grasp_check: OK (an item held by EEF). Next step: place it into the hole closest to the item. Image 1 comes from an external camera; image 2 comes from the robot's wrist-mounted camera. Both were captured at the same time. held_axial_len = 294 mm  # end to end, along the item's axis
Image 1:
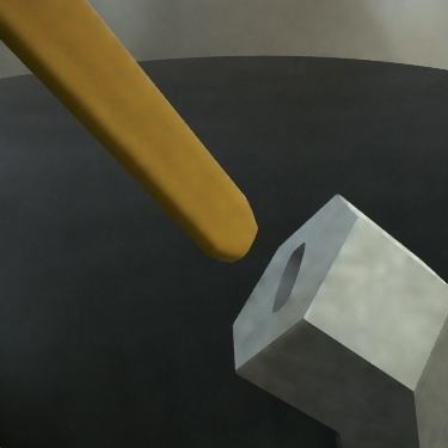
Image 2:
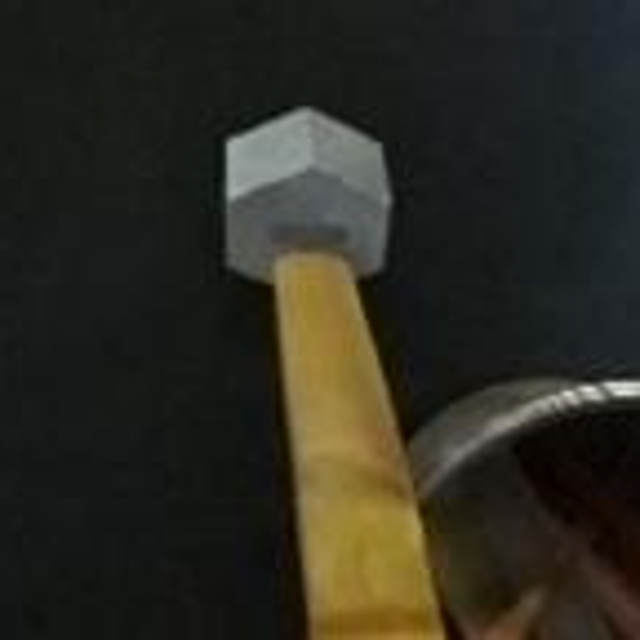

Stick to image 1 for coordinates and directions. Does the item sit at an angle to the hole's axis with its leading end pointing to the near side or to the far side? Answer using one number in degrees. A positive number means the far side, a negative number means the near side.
+10
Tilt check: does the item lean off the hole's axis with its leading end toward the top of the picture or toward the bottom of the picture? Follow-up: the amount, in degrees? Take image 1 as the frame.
down, 12 deg
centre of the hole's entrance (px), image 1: [289, 276]
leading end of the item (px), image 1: [244, 244]
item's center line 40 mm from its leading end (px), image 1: [104, 91]
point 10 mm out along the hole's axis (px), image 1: [253, 252]
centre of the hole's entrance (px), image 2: [307, 234]
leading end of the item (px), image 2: [309, 261]
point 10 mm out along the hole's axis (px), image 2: [309, 256]
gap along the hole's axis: 12.7 mm
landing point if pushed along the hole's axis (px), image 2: [307, 234]
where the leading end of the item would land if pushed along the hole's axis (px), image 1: [289, 275]
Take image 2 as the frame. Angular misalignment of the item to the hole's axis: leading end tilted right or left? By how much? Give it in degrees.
left, 2 deg
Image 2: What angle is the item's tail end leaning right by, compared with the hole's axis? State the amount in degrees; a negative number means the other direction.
+2
